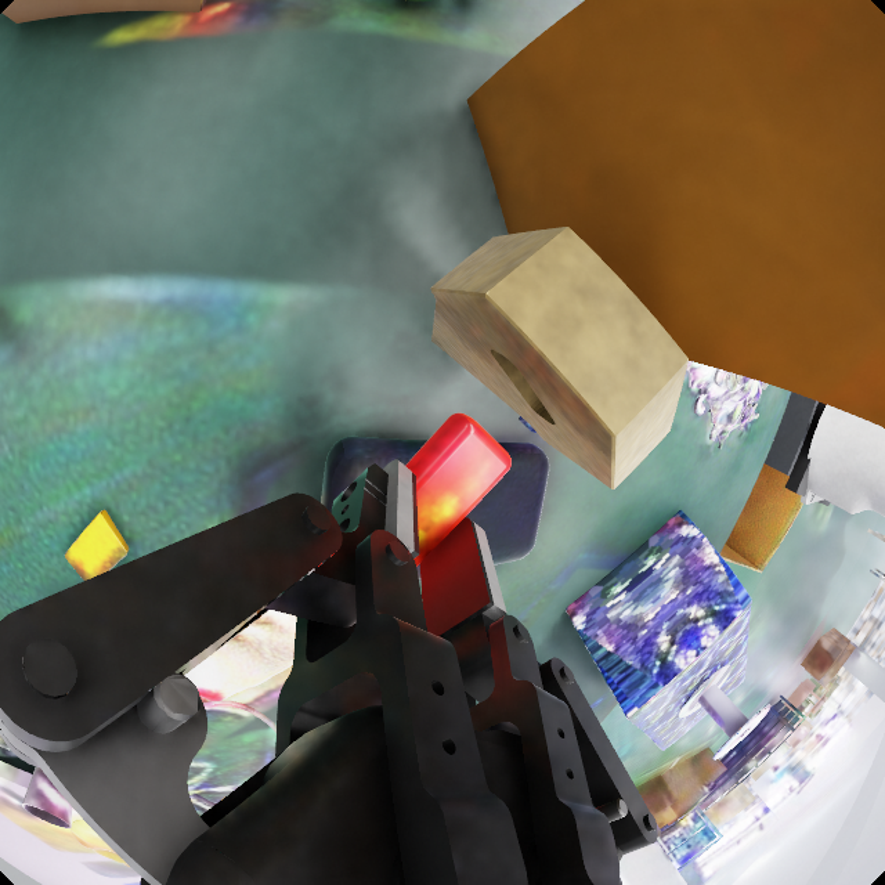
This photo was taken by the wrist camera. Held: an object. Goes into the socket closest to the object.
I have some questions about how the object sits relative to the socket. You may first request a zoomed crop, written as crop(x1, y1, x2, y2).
crop(340, 310, 590, 560)
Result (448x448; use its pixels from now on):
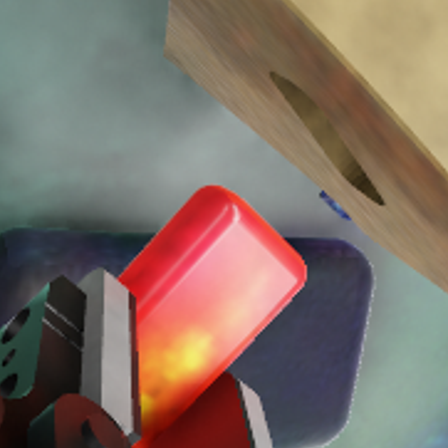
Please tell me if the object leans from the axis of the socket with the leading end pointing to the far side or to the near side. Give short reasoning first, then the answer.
If it were straight, the object would be seen about 85° from end-on
It's seen about 88° from end-on
Its rear end leans 88 - 85 = 3° to the far side, so its leading end points to the near side
Answer: Near side
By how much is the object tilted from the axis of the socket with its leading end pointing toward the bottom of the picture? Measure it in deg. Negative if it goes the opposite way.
-5
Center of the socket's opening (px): [328, 140]
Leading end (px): [267, 222]
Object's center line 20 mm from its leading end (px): [186, 311]
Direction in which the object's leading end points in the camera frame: [0.67, -0.74, -0.05]
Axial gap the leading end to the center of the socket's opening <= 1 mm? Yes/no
No
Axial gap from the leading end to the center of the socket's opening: 17.6 mm
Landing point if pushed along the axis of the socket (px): [343, 152]
